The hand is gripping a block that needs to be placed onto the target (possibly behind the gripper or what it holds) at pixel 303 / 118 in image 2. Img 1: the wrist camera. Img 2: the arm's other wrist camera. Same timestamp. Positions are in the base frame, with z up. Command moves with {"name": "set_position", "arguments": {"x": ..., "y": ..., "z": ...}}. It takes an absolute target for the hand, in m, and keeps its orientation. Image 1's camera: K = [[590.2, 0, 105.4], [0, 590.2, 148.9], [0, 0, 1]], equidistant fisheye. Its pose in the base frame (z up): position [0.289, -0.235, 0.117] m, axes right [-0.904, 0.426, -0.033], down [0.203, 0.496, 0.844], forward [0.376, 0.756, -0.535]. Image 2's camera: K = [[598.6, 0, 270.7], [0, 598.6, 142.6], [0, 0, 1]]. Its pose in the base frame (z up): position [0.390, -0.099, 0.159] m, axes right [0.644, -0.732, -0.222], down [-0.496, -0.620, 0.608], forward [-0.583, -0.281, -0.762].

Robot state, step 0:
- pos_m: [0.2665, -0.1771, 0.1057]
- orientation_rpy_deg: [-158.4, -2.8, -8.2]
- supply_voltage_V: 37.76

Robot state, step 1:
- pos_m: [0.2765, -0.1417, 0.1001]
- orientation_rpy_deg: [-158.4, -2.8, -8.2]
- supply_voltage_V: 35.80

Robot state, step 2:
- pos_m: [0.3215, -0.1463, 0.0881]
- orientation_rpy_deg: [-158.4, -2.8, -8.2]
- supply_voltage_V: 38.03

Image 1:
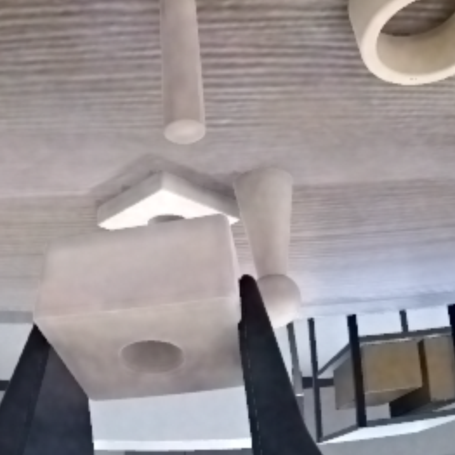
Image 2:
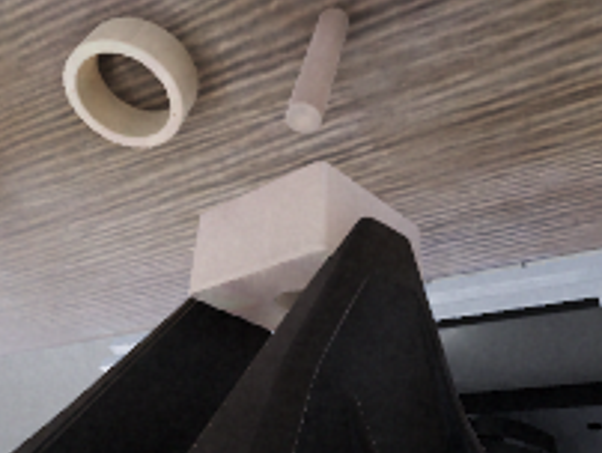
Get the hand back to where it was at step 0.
{"name": "set_position", "arguments": {"x": 0.2665, "y": -0.1771, "z": 0.1057}}
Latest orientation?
[-158.4, -2.8, -8.2]
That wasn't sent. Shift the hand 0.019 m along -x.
{"name": "set_position", "arguments": {"x": 0.3025, "y": -0.1463, "z": 0.0881}}
